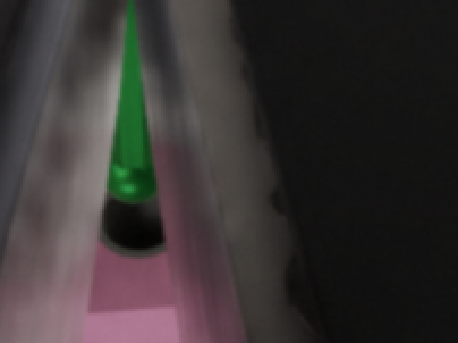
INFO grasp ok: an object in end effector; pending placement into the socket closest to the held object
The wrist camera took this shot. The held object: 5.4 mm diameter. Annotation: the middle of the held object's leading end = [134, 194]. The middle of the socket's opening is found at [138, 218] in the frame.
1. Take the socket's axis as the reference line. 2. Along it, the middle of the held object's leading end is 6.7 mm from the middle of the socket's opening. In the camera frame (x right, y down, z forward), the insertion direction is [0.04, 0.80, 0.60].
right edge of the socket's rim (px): [176, 216]
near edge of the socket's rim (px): [140, 250]
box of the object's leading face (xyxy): [104, 174, 164, 215]
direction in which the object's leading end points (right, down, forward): [0.03, 0.89, 0.46]
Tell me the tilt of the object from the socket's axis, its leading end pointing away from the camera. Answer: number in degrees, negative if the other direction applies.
-10
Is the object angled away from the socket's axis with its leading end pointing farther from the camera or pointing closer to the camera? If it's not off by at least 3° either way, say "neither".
closer
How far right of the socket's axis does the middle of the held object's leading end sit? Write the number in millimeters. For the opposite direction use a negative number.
-0.3
